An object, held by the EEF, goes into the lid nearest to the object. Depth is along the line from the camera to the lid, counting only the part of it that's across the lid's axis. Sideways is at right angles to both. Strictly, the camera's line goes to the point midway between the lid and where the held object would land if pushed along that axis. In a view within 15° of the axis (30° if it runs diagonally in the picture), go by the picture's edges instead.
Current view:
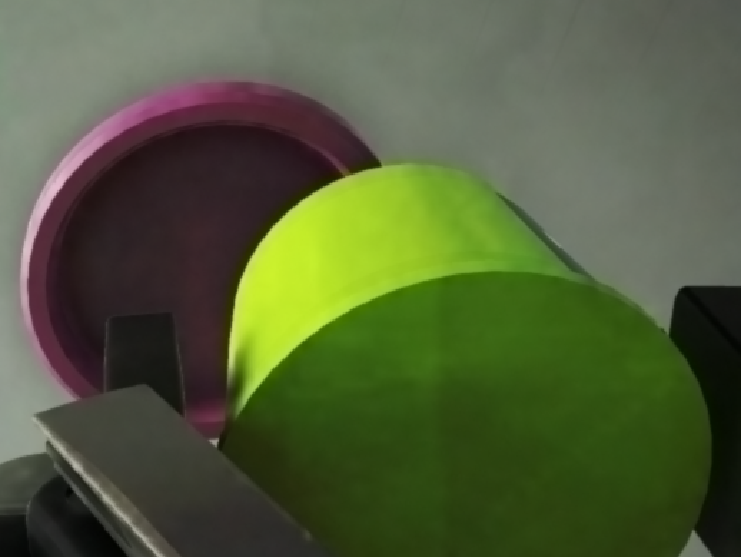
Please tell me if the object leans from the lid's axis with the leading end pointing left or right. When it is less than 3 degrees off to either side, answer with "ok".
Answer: ok
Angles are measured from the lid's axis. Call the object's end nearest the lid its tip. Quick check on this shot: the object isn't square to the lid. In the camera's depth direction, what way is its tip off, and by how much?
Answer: Away from the camera, 1.8°
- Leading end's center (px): x=387, y=307
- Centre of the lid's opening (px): x=212, y=278
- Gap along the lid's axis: 17 mm
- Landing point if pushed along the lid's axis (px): x=364, y=255
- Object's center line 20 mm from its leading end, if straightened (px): x=419, y=379
